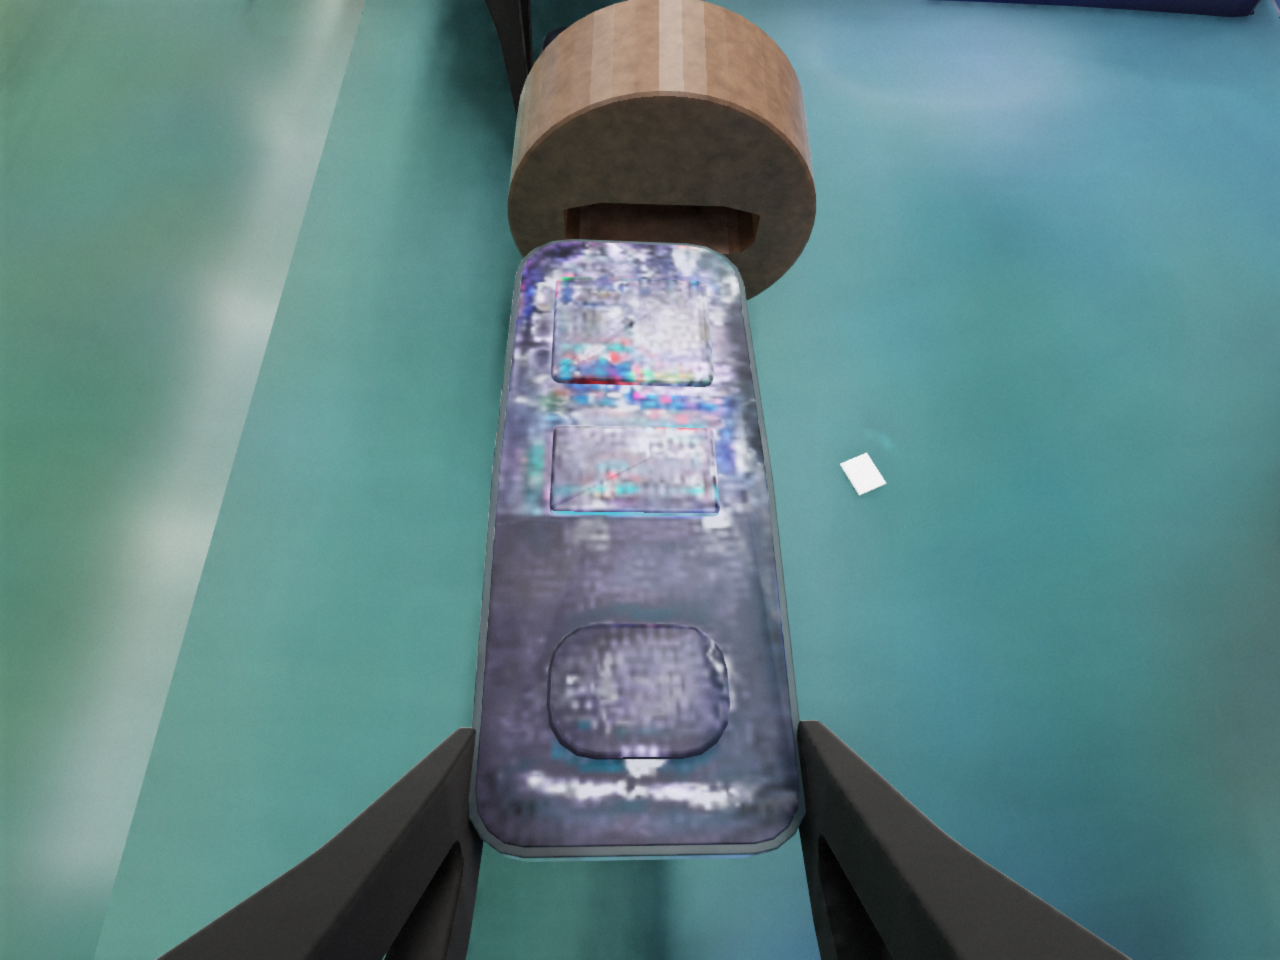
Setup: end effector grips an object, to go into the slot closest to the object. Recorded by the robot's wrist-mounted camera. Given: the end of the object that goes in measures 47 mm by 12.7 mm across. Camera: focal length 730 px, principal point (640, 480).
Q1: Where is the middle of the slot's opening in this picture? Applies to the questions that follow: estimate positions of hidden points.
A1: (661, 229)

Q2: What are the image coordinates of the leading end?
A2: (629, 255)

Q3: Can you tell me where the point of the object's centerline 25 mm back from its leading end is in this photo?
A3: (630, 344)

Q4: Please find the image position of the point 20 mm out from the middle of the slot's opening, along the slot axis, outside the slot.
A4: (661, 288)

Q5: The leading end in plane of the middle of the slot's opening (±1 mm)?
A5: no

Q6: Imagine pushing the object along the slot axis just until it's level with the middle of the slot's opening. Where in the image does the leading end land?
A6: (631, 142)

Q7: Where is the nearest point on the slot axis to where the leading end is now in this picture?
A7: (661, 333)

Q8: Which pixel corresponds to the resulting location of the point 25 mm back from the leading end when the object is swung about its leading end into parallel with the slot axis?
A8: (627, 352)

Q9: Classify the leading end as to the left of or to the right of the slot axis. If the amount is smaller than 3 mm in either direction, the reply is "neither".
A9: left

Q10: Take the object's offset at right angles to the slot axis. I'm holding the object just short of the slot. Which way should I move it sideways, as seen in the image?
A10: Right.

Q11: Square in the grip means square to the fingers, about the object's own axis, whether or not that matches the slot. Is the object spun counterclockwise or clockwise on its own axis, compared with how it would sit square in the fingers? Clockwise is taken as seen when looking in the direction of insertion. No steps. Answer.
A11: clockwise

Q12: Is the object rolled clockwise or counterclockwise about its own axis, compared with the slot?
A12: clockwise

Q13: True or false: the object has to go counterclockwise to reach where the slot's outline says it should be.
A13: True.

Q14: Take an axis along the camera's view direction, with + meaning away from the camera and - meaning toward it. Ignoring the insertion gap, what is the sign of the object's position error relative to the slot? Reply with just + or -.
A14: -

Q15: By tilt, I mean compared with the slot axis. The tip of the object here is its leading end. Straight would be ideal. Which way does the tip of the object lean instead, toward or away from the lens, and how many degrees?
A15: Away from the lens, 6°

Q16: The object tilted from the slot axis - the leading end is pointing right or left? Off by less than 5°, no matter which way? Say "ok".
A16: ok
